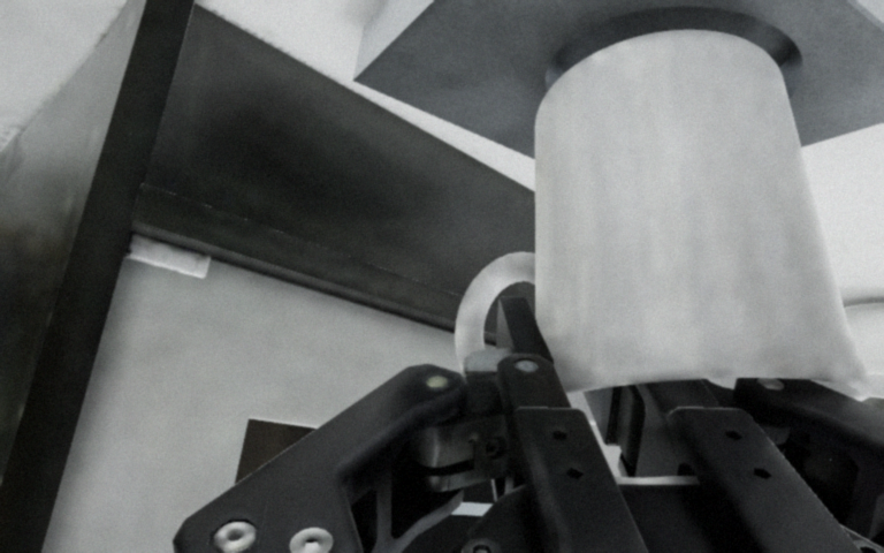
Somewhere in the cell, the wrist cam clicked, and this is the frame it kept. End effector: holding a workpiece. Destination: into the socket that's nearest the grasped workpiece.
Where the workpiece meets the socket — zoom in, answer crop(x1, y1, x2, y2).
crop(364, 0, 884, 520)
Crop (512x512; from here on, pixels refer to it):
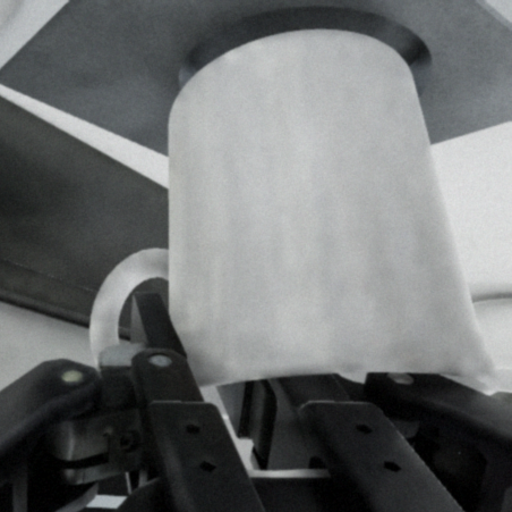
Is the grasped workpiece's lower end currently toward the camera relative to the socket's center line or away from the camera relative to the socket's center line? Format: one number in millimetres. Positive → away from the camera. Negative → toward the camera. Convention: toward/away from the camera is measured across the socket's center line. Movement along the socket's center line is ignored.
-4.8
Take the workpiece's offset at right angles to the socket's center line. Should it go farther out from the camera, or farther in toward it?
Farther out from the camera, 4.8 mm.
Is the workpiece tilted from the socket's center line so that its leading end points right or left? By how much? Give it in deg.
left, 9.6°
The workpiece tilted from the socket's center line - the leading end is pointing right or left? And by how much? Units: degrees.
left, 9.6°
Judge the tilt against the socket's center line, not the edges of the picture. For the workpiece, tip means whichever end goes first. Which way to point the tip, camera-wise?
Toward the camera.
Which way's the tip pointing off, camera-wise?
Away from the camera.
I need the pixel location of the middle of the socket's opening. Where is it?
(297, 84)
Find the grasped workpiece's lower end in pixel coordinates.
(282, 101)
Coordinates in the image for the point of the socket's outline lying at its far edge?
(292, 139)
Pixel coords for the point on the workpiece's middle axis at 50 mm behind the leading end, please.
(303, 270)
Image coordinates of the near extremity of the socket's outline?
(304, 6)
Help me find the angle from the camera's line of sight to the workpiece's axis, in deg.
56.1°
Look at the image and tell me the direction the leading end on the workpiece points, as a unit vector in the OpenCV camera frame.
[0.01, -0.94, 0.35]
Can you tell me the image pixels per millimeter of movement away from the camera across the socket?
1.9
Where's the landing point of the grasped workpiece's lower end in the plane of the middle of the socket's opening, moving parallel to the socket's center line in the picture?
(284, 75)
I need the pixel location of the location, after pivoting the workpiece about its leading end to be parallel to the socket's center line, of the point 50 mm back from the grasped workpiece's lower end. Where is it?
(268, 275)
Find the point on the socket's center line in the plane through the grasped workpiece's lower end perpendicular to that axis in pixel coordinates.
(295, 110)
